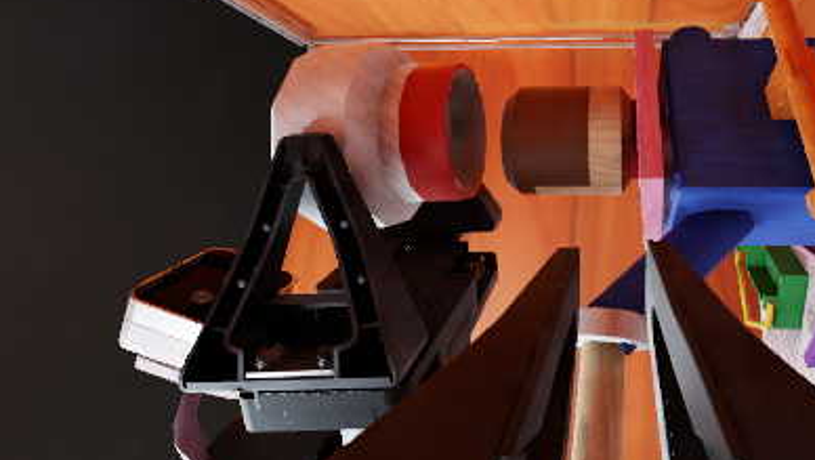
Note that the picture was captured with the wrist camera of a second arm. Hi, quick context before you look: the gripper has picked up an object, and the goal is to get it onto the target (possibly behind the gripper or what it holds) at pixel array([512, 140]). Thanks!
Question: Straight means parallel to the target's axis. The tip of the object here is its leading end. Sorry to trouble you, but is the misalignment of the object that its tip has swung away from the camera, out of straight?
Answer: Yes
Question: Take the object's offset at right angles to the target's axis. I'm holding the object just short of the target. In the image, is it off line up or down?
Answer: up
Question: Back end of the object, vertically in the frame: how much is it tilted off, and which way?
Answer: 2°, down
